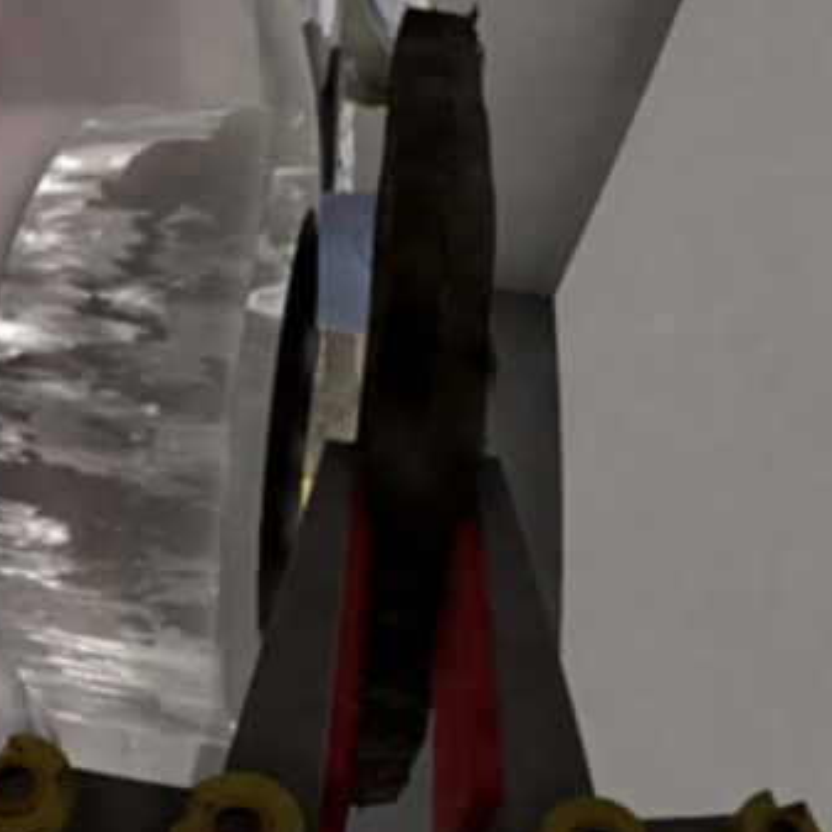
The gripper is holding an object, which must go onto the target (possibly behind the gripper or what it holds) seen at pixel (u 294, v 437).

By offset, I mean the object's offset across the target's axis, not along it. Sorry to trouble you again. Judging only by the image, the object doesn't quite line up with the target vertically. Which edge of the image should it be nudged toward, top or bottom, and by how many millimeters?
Bottom, 7.2 mm

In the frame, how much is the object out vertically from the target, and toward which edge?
7.2 mm, toward the top edge

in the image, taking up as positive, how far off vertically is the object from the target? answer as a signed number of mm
+7.2 mm
